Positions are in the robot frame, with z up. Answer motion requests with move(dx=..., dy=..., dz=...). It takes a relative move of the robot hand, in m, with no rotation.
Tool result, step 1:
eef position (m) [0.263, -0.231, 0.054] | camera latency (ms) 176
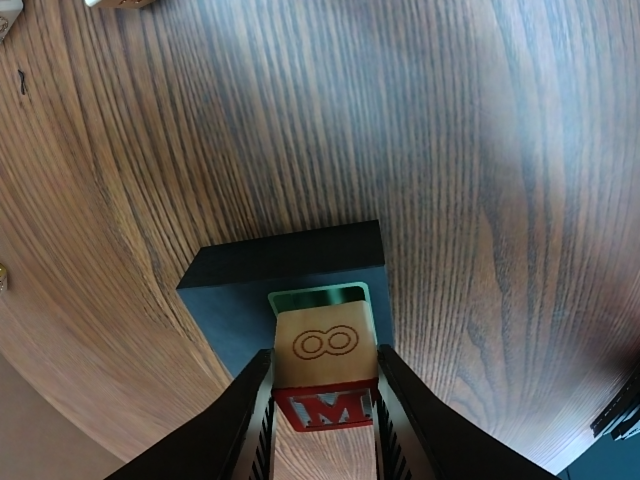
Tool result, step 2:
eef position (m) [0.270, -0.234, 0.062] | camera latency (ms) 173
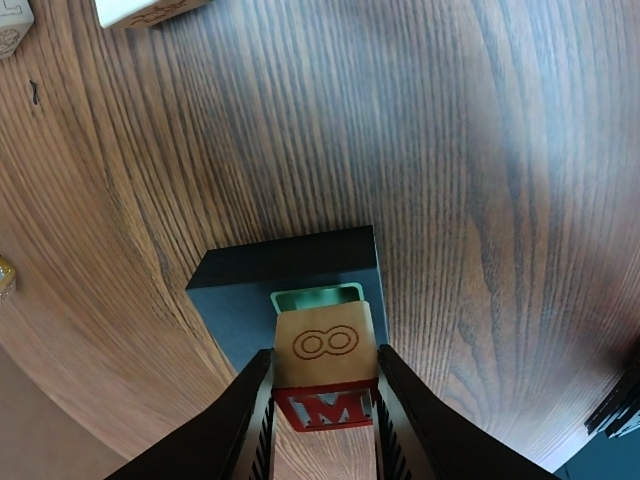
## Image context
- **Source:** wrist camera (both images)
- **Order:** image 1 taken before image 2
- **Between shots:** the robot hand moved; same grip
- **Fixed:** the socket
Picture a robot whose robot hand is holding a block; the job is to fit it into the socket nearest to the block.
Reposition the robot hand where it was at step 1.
move(dx=-0.007, dy=0.003, dz=-0.008)
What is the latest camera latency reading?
173 ms
